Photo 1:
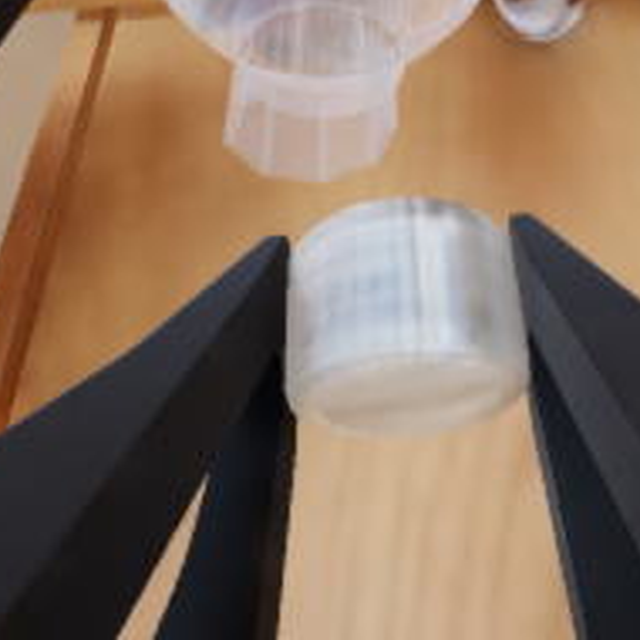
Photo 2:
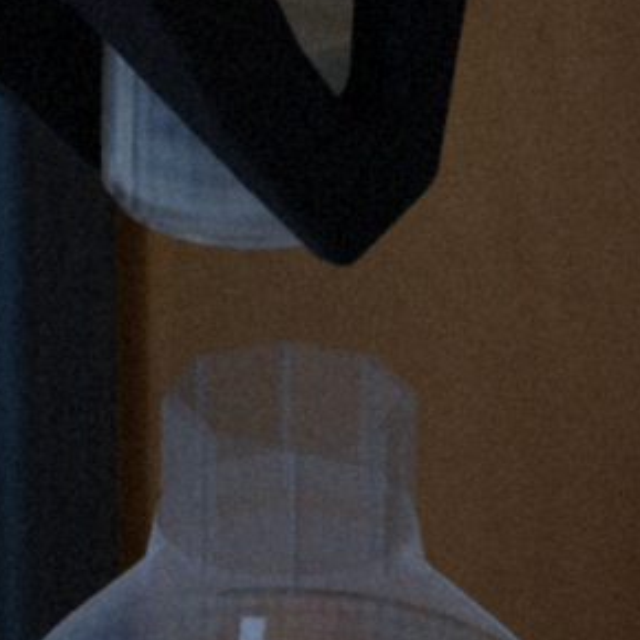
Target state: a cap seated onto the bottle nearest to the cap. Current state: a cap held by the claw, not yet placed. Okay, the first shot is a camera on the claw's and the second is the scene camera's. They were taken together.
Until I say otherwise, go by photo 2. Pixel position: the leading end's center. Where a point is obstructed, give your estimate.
[255, 193]

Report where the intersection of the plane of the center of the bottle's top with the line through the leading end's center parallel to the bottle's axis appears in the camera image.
[253, 334]

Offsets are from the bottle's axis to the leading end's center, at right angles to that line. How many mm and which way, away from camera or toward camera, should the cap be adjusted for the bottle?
13.0 mm toward the camera.

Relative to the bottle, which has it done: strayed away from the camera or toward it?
away

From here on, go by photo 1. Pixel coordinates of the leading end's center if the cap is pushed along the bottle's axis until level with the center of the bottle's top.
[396, 158]

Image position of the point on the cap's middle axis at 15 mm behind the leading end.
[408, 363]

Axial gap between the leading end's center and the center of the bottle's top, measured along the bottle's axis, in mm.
15.0 mm

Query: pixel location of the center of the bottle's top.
[310, 135]

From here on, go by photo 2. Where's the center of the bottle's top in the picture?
[290, 394]

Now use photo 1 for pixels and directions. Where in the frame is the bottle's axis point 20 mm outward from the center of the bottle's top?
[306, 267]

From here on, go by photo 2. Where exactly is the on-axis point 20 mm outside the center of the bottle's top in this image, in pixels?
[293, 201]

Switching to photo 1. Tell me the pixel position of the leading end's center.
[401, 250]

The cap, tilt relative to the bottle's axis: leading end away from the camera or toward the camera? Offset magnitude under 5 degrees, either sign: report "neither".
neither
